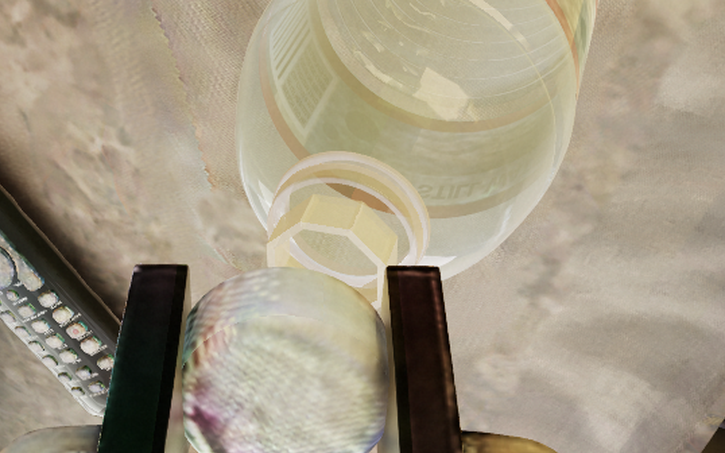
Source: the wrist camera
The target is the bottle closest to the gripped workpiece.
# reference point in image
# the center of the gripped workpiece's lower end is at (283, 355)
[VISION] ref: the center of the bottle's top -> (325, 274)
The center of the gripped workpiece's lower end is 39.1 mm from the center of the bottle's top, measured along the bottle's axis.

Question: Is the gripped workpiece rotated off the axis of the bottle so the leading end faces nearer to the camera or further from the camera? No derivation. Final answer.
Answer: further
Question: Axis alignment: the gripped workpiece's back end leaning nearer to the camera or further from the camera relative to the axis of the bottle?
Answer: nearer
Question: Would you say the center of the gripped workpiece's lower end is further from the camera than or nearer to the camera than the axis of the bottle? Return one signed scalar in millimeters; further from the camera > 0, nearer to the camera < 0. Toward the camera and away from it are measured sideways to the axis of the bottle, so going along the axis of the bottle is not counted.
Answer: -20.8
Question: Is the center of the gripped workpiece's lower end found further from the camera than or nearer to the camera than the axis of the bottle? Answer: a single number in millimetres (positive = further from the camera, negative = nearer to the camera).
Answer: -20.8
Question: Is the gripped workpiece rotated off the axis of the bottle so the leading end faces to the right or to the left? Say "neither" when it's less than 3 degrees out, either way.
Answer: left
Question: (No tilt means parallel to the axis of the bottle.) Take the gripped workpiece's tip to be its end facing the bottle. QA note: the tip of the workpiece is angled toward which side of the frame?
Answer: Left
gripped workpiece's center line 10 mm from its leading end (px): (282, 405)
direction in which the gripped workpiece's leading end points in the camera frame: [0.04, -0.57, 0.82]
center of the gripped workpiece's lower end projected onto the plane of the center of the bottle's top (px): (364, 180)
